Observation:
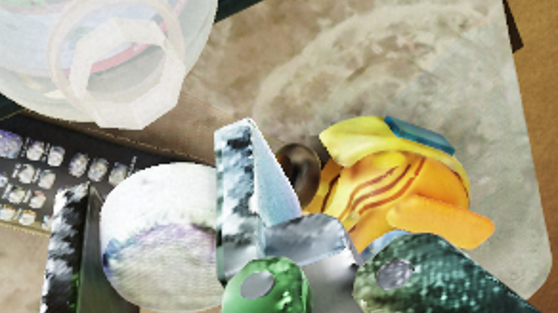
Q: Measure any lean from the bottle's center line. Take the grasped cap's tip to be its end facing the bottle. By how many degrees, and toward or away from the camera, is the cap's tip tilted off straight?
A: 4 degrees, toward the camera.
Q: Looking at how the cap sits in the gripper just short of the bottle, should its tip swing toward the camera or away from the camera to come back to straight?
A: Its tip should swing 4° away from the camera.
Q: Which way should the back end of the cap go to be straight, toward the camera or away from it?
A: Toward the camera, by 4°.
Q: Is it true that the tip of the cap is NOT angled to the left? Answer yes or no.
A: yes
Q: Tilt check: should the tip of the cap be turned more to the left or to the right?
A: left
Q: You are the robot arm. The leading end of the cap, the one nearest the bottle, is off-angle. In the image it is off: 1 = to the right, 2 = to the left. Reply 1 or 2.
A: 1
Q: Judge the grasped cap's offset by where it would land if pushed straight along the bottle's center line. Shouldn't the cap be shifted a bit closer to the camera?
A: Yes
